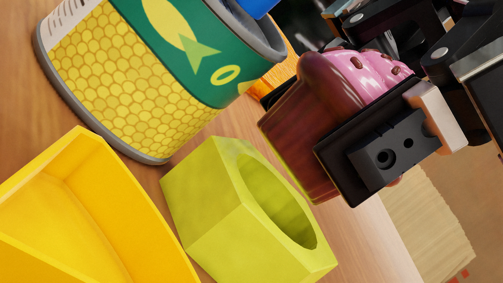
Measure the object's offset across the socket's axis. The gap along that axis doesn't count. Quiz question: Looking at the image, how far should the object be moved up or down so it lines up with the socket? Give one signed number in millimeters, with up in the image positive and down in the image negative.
-7 mm
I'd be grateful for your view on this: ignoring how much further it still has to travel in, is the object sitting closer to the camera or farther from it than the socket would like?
closer
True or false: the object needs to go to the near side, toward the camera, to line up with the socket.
False
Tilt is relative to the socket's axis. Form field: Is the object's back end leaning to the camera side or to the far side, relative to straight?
The back end leans 17° to the far side.
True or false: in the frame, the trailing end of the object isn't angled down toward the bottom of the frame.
False
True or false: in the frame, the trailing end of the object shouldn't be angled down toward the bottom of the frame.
True
